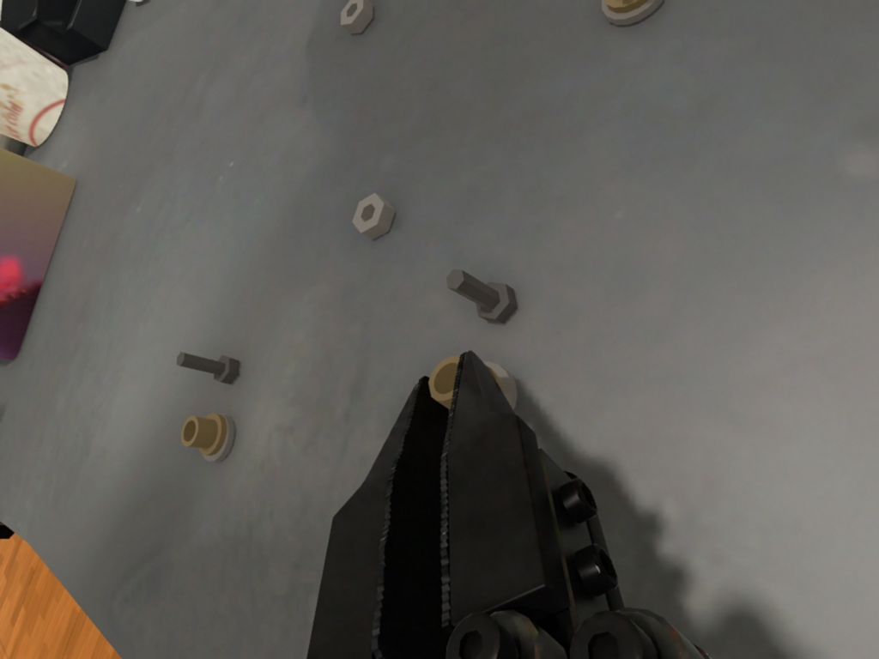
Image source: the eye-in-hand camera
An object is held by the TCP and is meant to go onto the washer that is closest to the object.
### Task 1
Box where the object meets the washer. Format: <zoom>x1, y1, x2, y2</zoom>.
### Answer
<zoom>390, 290, 580, 480</zoom>
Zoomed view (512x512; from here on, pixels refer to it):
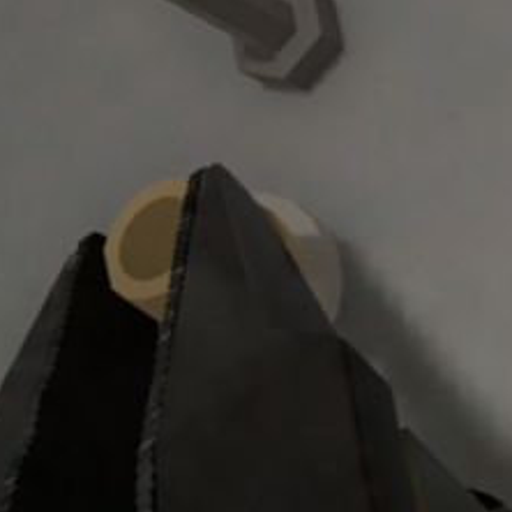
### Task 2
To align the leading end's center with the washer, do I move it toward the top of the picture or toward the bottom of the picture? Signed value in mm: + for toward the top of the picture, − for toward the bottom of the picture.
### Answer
1.0
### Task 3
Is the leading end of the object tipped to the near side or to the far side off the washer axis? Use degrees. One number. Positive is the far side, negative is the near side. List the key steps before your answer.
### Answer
Leading end at [225, 289]
10 mm back along its center line: [147, 232]
If it were straight, that would be at [149, 265]
The difference has a component of 14.6 px to the far side
At about 10.71 px/mm, that's 14.6 / 10.71 = 1.4 mm
Its tail end leans asin(1.4 / 10) = 8° that way, so its leading end points to the near side
Final answer: -8
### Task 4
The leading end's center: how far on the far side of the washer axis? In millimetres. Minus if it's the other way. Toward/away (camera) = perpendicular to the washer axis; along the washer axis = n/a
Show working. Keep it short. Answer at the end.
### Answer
Leading end at [225, 289], washer at [249, 284]
Gap along the axis ≈ 11.0 mm
Pushed straight on, it lands at [298, 312]
Its miss has a component of 55.3 px to the near side
Scale that way ≈ 9.96 px/mm
Offset = 55.3 / 9.96 = 5.6 mm
Final answer: -5.6
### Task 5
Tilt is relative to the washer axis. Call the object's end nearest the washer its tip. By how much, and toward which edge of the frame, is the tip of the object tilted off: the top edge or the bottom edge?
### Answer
13° toward the bottom edge
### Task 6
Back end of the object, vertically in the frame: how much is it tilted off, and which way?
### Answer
13°, up
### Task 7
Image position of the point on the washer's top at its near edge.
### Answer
[326, 309]
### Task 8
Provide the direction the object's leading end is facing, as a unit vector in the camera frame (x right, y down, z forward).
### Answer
[0.61, 0.49, 0.62]
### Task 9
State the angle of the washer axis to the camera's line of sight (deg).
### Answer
34
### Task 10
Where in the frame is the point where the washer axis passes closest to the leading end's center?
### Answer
[174, 260]
